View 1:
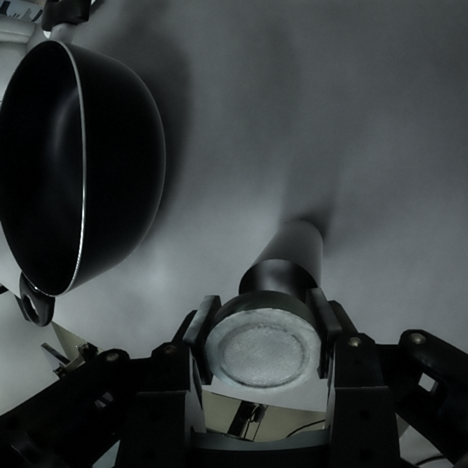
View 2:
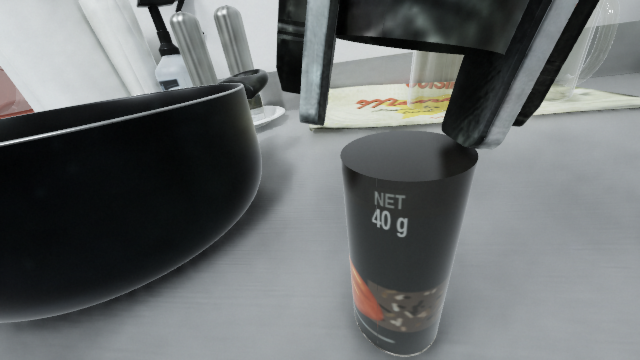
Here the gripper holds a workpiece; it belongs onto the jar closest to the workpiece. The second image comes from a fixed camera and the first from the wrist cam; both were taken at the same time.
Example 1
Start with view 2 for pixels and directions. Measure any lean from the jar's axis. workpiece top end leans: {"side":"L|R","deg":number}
{"side":"R","deg":13.1}
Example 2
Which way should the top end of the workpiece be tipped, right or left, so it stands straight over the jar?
It should be tipped left.
